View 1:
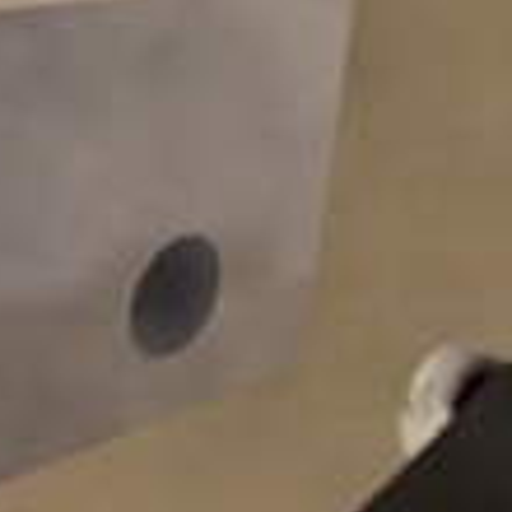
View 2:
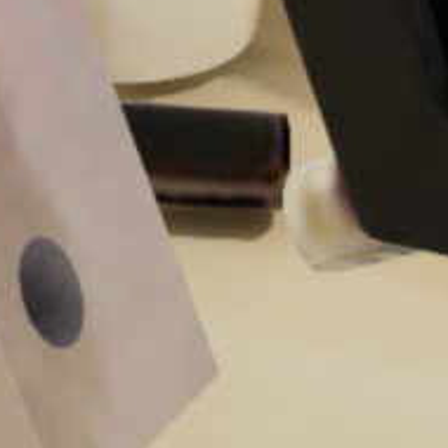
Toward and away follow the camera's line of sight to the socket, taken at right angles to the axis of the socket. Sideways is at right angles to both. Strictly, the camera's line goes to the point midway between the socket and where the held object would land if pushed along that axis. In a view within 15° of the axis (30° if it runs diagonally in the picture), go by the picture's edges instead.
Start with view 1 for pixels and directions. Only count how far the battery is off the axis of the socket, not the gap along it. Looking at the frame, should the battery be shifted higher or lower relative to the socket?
Lower
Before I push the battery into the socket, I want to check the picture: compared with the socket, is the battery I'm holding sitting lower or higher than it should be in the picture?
higher
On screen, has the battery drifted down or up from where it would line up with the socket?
Up
